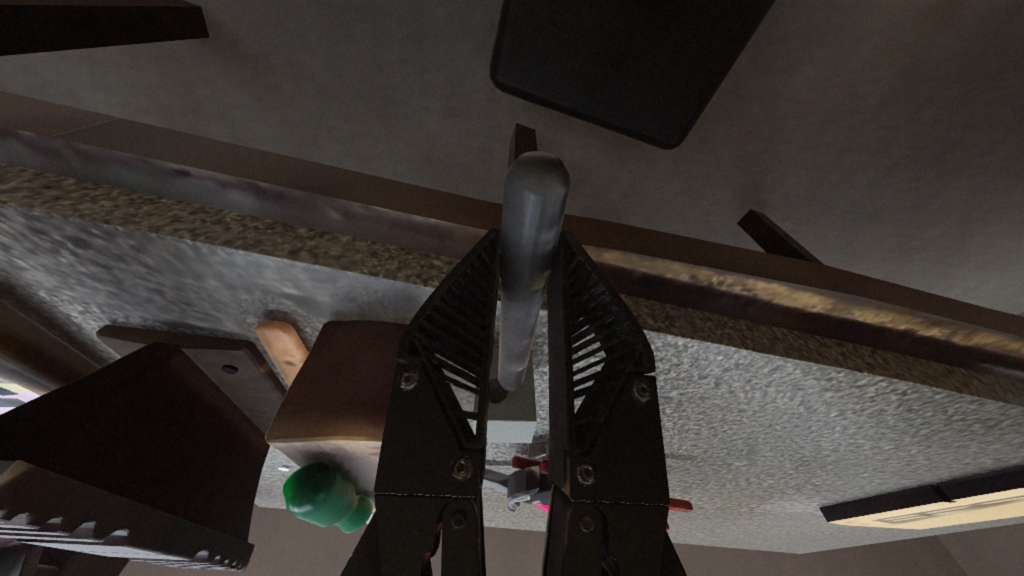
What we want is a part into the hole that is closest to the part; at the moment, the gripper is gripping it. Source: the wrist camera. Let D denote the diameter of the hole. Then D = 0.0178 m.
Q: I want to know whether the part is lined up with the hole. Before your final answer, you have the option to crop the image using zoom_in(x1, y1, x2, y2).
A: zoom_in(450, 280, 590, 420)
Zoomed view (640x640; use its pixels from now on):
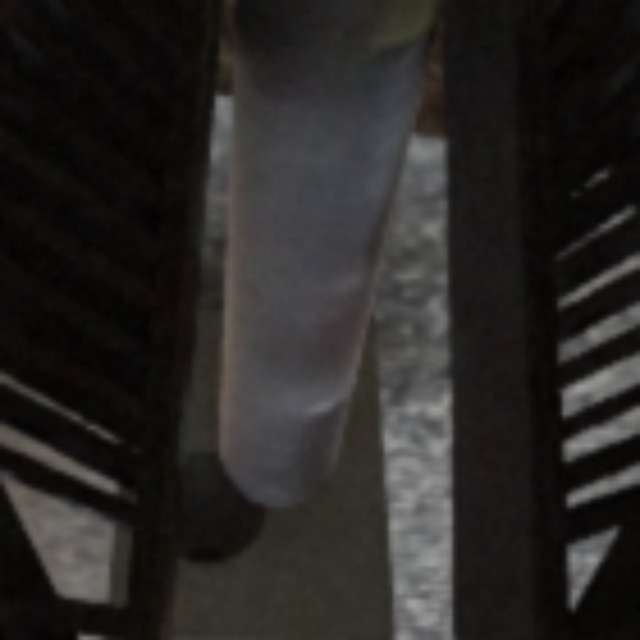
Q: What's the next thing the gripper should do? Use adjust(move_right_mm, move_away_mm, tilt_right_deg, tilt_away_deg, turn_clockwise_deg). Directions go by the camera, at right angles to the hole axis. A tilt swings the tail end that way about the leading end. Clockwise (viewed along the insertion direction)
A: adjust(-9.4, 3.8, 0, 8, 0)
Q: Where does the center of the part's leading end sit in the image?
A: [277, 456]
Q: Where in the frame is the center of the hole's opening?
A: [207, 505]
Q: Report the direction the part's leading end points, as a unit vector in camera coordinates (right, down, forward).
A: [-0.06, 0.63, 0.77]
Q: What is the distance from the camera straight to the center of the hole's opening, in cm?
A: 21.6 cm
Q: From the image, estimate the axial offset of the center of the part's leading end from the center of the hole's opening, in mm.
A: 21
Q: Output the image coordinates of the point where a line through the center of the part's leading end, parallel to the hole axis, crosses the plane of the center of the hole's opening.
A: [269, 533]
